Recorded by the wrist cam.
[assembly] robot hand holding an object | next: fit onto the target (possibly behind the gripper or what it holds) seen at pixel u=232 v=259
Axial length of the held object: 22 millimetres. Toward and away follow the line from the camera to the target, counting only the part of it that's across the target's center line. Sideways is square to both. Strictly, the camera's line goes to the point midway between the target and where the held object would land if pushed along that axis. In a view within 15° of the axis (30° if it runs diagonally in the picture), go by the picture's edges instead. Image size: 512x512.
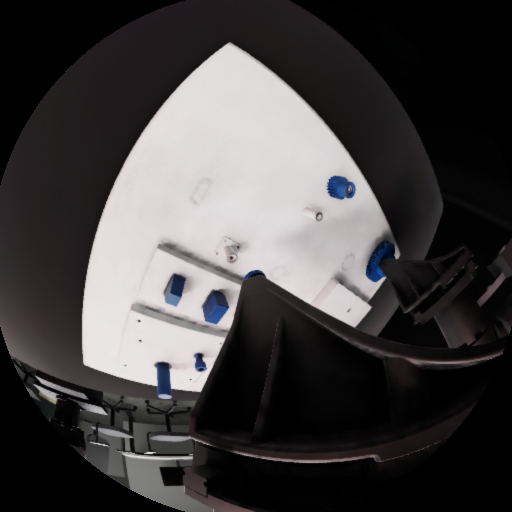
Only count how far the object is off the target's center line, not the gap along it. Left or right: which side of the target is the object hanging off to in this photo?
right
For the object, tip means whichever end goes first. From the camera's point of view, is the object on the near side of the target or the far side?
The far side.
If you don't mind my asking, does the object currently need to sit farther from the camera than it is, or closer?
closer
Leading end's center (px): (253, 279)
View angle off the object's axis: 43°
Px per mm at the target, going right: 1.4
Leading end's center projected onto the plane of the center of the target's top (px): (240, 258)
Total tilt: 4°
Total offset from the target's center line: 6.1 mm
